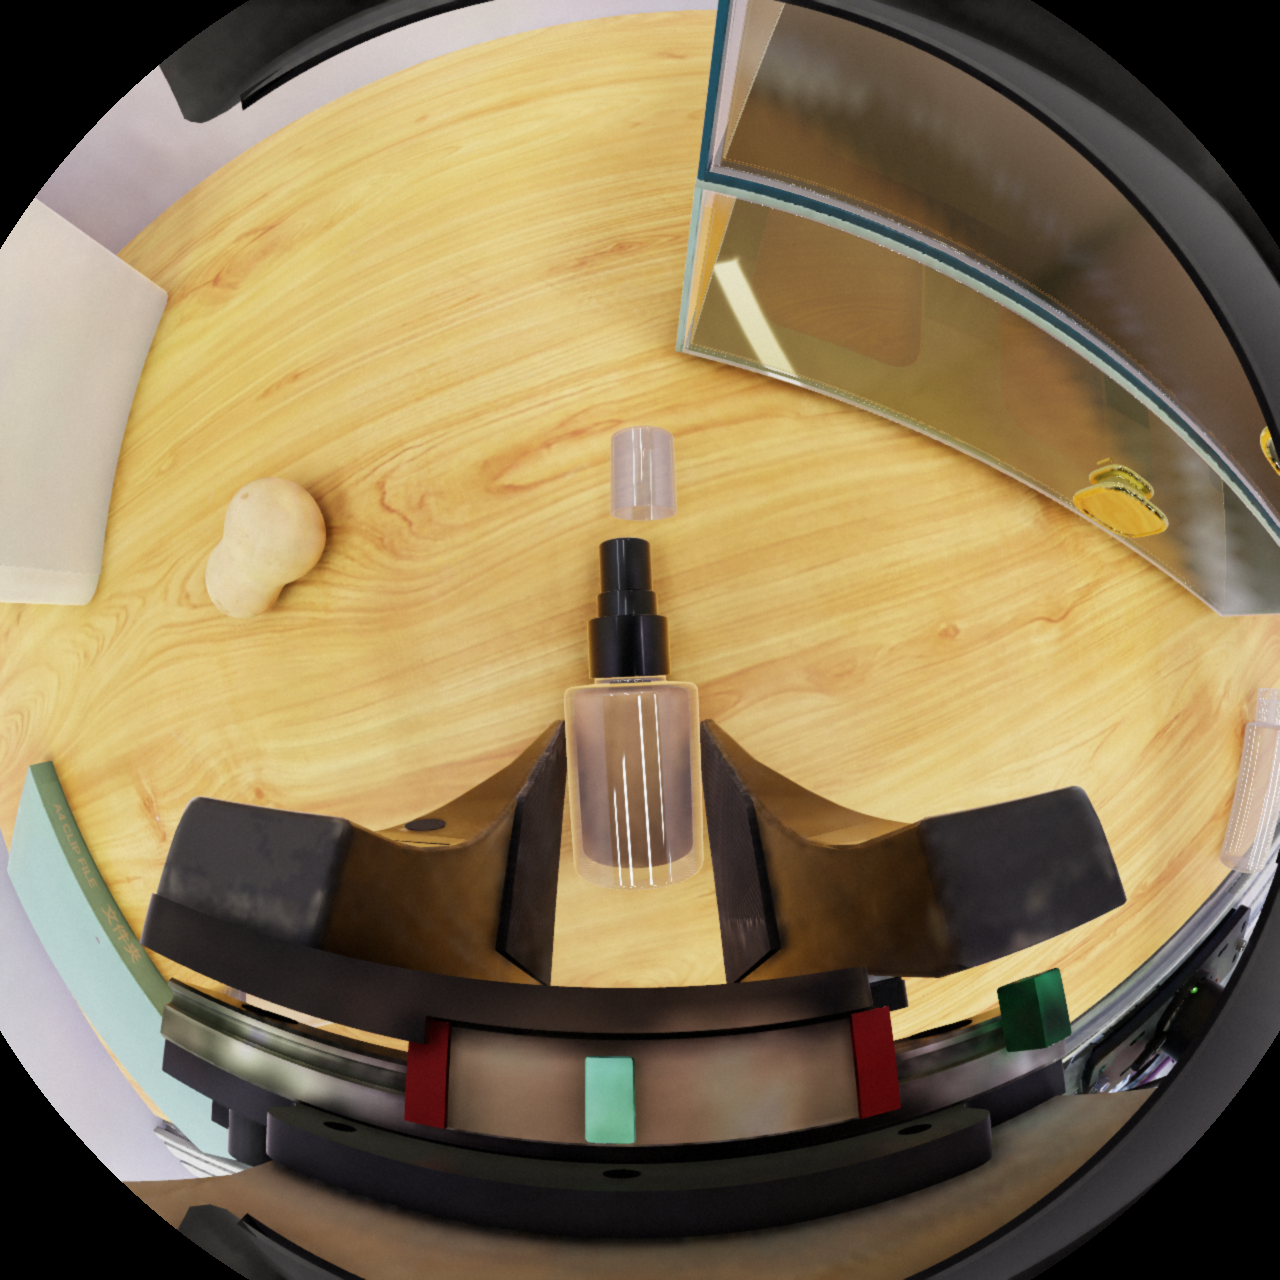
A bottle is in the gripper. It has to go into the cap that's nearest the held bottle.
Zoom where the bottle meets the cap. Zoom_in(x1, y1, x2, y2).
zoom_in(470, 480, 780, 790)
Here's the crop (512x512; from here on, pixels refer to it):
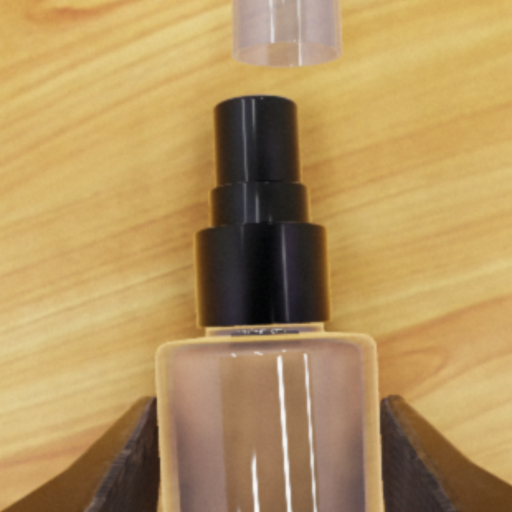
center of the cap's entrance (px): (286, 55)
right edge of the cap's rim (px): (337, 54)
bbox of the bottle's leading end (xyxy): [212, 93, 298, 115]
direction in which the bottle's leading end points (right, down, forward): [-0.04, -1.00, 0.07]
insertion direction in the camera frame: [-0.02, -1.00, -0.01]
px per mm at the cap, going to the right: 5.7
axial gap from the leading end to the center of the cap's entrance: 9 mm
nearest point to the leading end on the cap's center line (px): (287, 106)
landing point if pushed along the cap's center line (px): (254, 53)
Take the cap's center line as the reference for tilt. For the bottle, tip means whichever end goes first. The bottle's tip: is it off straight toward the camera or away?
Away, by 5°.
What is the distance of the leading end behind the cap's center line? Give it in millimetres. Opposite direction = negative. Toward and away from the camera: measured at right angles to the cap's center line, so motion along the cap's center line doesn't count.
-2
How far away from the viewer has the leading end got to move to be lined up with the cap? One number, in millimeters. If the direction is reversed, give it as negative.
+2
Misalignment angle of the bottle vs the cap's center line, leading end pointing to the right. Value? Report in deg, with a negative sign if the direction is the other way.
-1
